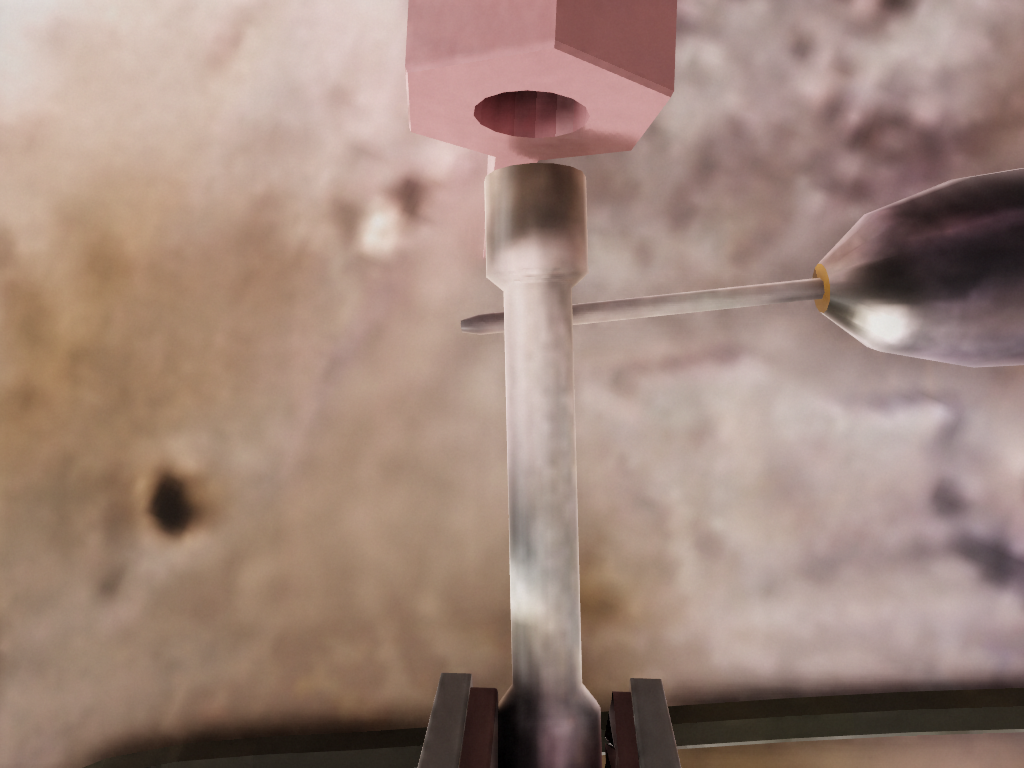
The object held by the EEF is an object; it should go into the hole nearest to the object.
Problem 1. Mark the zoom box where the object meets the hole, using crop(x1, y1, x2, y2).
crop(320, 0, 820, 500)
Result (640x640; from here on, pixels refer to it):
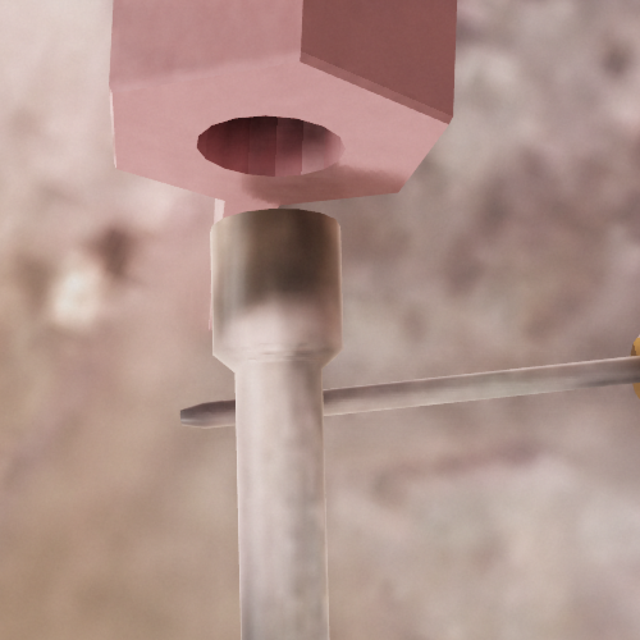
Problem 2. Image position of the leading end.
(275, 230)
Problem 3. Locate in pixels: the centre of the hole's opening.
(270, 148)
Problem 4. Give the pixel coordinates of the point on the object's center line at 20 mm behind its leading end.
(280, 446)
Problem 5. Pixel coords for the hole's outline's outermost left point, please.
(196, 145)
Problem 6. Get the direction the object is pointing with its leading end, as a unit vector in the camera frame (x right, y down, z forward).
[-0.02, -1.00, 0.04]
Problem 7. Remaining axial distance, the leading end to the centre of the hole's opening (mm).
4.7 mm
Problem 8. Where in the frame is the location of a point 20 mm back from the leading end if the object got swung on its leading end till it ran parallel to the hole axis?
(265, 446)
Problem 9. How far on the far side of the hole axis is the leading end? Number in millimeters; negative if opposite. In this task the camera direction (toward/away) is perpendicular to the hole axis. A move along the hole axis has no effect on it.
+7.1
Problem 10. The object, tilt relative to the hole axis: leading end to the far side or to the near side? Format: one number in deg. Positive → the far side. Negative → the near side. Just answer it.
-1
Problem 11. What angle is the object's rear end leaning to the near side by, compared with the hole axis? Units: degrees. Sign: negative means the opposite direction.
-1
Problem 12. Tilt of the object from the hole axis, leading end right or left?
Left
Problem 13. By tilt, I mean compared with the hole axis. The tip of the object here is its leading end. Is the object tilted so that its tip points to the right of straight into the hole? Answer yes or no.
no
